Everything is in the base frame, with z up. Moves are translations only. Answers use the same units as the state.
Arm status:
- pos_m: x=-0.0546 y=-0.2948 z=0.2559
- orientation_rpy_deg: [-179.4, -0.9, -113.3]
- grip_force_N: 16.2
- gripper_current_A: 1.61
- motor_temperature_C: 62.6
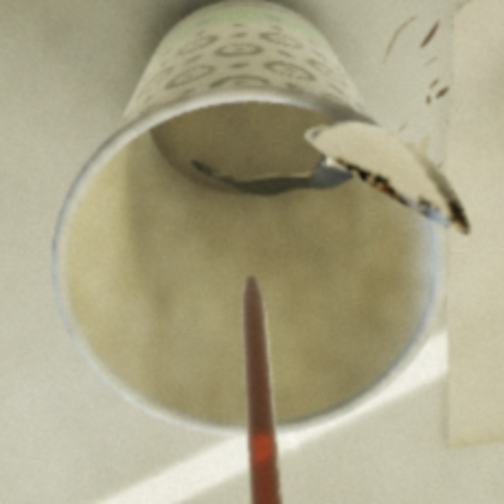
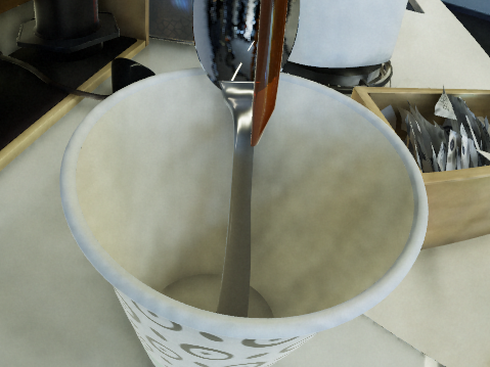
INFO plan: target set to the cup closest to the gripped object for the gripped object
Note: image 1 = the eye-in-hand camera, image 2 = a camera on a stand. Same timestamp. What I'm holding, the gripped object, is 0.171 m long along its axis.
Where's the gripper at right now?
x=-0.0546 y=-0.2948 z=0.2559
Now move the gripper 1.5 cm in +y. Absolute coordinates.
x=-0.0546 y=-0.2798 z=0.2559
